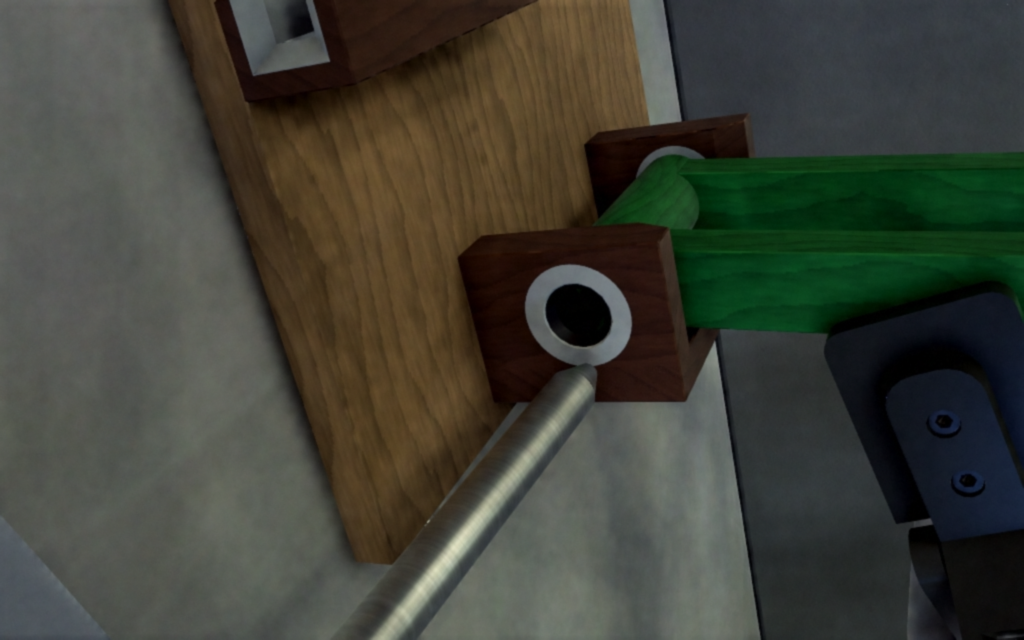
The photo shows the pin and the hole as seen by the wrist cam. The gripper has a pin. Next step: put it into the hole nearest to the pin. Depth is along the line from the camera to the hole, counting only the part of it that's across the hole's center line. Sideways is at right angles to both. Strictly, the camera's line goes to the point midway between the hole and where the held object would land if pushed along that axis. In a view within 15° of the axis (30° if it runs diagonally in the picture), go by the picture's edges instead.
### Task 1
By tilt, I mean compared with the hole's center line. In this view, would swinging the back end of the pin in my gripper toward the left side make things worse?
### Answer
Yes
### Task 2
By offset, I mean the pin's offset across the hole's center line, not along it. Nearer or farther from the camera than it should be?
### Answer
farther
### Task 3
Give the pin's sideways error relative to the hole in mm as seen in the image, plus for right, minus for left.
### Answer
+7.7 mm
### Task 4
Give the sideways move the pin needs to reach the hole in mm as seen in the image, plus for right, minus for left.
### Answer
-7.7 mm
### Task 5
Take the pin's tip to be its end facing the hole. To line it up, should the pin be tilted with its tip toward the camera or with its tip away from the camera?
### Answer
Tilt it 3° with its tip away from the camera.
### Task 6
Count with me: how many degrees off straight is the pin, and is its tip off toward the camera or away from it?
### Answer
3 degrees, toward the camera.
